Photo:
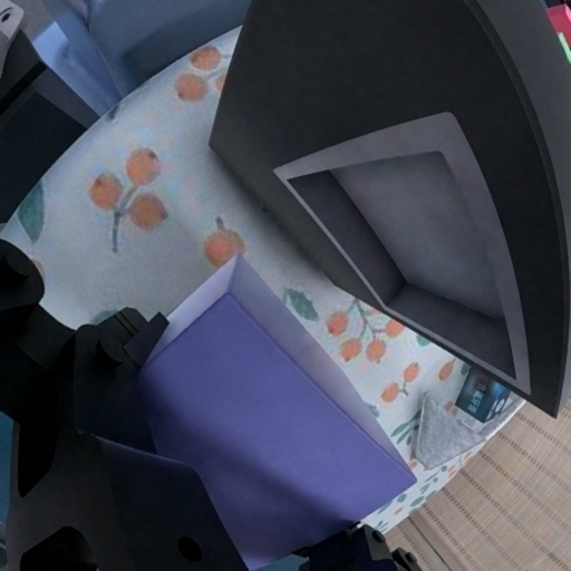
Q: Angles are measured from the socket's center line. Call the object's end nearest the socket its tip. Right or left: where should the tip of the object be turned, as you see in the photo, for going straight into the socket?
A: left

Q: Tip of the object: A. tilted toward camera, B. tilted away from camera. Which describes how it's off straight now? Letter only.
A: A

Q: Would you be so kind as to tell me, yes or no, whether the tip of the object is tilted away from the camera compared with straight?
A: No

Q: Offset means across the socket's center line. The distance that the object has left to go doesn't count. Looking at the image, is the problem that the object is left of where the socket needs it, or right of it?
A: It's left of it.

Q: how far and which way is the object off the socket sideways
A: 1.5 mm left
